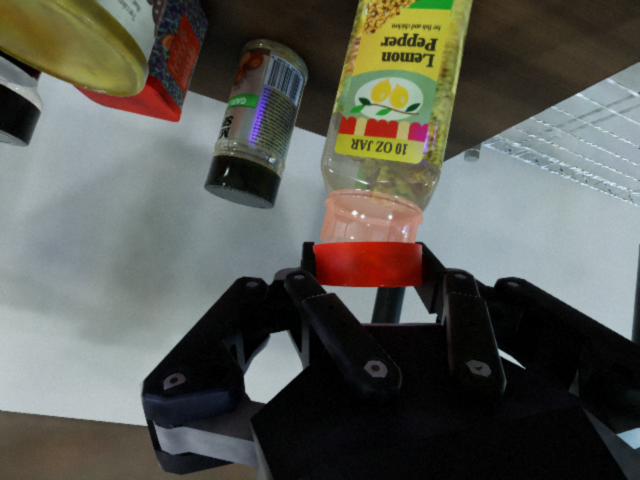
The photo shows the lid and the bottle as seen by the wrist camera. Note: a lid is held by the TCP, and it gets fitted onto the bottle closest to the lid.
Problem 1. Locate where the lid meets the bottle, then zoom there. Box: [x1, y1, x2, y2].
[230, 170, 440, 380]
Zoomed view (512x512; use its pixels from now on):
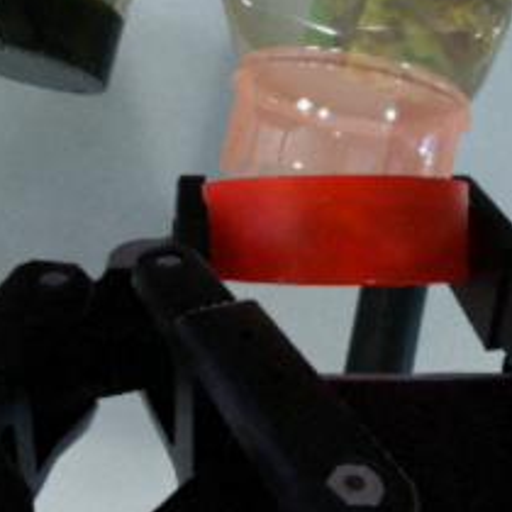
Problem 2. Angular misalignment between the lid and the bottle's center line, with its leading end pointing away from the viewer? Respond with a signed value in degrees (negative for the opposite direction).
-4
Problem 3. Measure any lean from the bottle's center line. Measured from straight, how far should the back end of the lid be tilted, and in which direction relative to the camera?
4°, toward the camera
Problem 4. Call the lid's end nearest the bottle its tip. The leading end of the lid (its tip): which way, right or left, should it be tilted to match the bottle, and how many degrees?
Right, 12°
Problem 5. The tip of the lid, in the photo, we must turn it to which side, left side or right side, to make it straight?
right
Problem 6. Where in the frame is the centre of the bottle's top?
(346, 108)
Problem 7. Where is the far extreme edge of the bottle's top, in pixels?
(341, 133)
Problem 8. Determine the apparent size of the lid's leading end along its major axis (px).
264
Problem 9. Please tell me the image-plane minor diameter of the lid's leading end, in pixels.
19
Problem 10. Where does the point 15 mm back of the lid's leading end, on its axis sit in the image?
(331, 255)
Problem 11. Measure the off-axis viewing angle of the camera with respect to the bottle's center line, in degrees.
76
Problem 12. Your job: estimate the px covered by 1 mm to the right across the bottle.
4.7
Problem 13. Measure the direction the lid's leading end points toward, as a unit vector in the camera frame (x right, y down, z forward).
[0.00, -1.00, 0.09]
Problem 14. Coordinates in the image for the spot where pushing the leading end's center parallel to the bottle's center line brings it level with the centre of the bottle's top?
(347, 107)
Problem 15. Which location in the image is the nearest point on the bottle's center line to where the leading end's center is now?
(330, 185)
